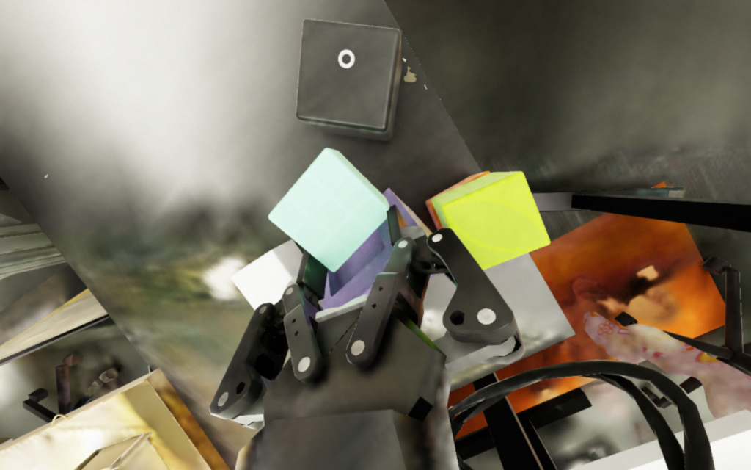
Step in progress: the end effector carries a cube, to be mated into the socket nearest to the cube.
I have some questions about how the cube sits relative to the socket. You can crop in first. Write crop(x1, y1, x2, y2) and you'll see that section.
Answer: crop(290, 150, 510, 370)
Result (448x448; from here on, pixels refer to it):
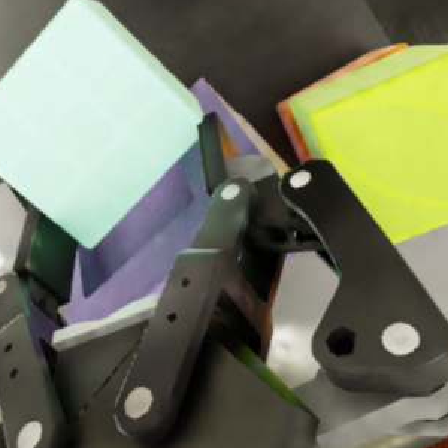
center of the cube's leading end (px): (150, 170)
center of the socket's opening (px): (127, 210)
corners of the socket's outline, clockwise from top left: (73, 220), (164, 133), (196, 199), (83, 301)
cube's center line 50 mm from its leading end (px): (48, 79)
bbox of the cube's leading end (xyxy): [90, 102, 211, 253]
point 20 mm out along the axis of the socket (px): (92, 185)
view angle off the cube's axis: 80°
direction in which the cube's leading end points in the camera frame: [0.73, 0.65, 0.20]
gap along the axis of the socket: 15.2 mm
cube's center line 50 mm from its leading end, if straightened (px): (47, 86)
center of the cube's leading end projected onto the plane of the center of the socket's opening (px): (176, 191)

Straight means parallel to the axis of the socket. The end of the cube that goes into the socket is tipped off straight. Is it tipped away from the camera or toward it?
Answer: toward

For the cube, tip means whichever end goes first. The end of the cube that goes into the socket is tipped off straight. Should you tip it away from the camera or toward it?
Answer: away

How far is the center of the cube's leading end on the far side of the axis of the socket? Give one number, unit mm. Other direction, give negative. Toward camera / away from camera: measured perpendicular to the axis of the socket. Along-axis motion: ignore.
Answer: -22.3

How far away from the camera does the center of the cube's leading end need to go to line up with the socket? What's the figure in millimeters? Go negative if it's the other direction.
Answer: +22.3

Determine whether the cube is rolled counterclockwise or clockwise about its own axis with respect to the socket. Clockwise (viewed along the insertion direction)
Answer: counterclockwise

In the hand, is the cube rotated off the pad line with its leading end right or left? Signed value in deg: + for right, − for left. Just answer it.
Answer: +19

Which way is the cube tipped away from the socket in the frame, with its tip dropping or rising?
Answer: dropping

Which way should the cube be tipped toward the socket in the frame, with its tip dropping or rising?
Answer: rising
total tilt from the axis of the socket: 19°
